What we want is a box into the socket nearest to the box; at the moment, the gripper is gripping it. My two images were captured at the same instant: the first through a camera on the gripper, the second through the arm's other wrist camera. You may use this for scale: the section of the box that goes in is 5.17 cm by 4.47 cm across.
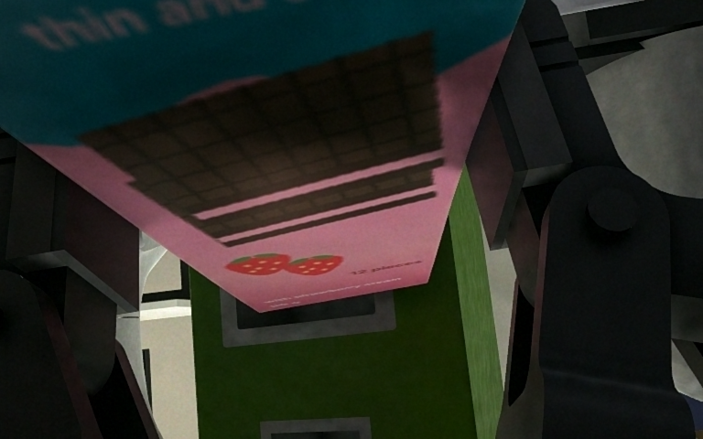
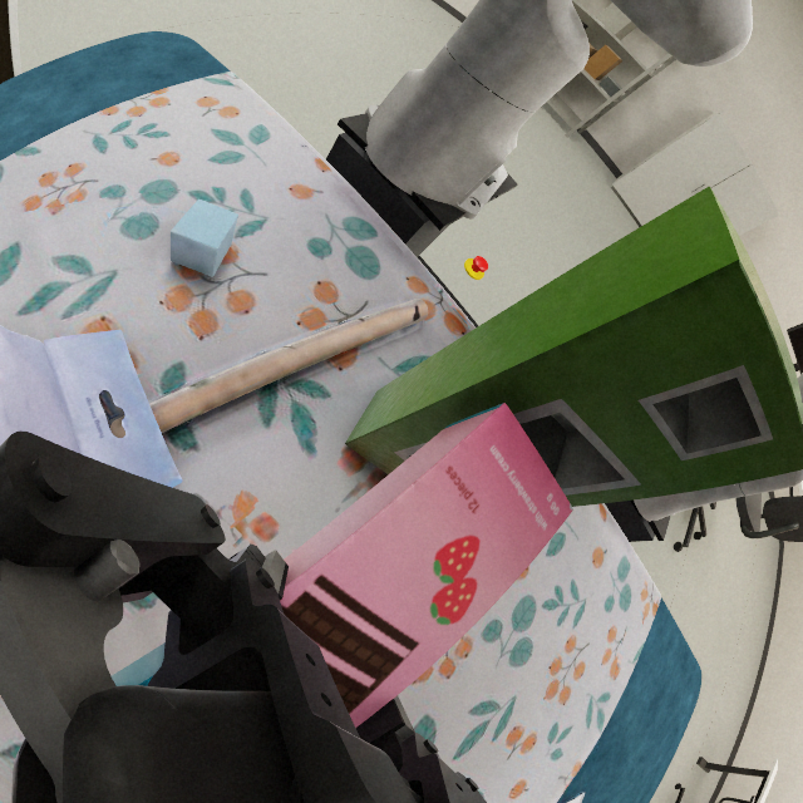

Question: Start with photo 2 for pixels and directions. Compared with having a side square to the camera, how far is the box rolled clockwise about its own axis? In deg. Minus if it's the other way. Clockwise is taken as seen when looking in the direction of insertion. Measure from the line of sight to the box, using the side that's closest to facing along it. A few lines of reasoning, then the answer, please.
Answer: Across its leading end, its midline runs from (474, 413) to (539, 510)
Square to the camera, that would run from (465, 420) to (550, 506)
So it's rolled about 20° clockwise
Final answer: 20
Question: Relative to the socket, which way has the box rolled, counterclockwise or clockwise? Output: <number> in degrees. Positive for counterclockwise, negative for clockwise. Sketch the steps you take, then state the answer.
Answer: Across its leading end, its midline runs from (474, 413) to (539, 510)
Matched to the socket, that would run from (477, 412) to (535, 510)
So it's rolled about 5° counterclockwise
Final answer: 5
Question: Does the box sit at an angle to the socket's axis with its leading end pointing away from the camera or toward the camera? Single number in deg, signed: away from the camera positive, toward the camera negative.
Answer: 9
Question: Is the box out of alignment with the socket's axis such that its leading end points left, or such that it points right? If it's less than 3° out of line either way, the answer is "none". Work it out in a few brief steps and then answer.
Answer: Leading end at (508, 463)
50 mm back along its center line: (423, 544)
If it were straight, that would be at (463, 575)
The difference has a component of 46.6 px left
At about 2.69 px/mm, that's 46.6 / 2.69 = 17.3 mm
Its rear end leans asin(17.3 / 50) = 20° that way, so its leading end points right
Final answer: Right
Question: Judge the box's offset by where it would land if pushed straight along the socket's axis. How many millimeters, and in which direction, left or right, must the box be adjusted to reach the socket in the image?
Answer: 18.8 mm, right
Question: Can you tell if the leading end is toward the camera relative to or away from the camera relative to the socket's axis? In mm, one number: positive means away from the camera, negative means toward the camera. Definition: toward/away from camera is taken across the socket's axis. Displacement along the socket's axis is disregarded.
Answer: -10.0
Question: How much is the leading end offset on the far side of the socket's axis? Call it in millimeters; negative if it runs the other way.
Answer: -10.0
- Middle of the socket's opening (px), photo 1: (298, 255)
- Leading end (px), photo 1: (332, 227)
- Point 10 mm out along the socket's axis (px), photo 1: (283, 253)
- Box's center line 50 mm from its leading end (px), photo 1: (315, 170)
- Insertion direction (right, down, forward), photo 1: [0.40, 0.11, 0.91]
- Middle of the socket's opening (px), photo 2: (555, 457)
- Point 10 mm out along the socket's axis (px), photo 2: (549, 476)
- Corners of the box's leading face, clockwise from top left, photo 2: (448, 424), (506, 399), (575, 507), (508, 511)
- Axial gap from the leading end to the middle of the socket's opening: 15.5 mm
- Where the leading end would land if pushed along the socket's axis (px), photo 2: (519, 433)
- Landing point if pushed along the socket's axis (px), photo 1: (352, 232)
